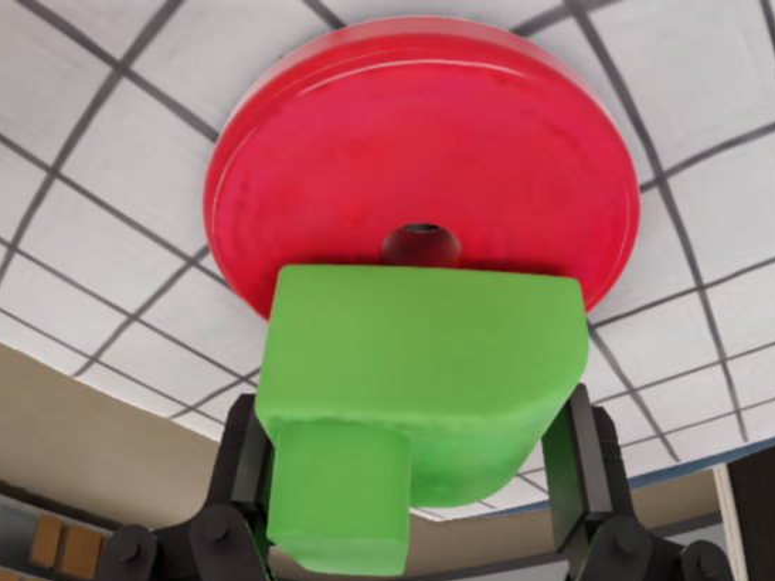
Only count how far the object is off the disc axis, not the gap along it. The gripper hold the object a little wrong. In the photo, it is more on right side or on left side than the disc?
Right side

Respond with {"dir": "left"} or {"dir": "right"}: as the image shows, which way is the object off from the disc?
{"dir": "right"}

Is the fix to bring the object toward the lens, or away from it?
Toward the lens, 30.2 mm.

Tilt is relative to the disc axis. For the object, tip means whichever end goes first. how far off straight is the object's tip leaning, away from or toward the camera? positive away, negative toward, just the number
-4°

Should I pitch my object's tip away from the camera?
Yes.

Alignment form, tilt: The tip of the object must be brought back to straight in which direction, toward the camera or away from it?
The tip must be brought back 4° away from the camera.
